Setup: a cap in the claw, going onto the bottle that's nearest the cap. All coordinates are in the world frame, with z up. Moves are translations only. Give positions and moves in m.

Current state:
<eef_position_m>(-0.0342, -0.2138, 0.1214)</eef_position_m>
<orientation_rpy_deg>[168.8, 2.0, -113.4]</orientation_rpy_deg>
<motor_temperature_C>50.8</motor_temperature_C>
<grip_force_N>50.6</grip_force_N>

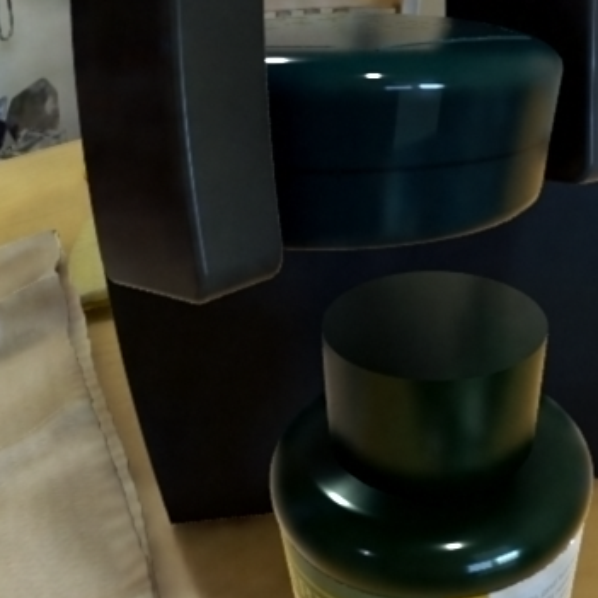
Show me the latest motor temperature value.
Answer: 50.8 C
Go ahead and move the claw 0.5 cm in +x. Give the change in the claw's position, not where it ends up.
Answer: (0.0050, 0.0000, 0.0000)
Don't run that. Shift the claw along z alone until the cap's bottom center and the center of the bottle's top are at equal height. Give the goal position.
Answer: (-0.0342, -0.2138, 0.0974)
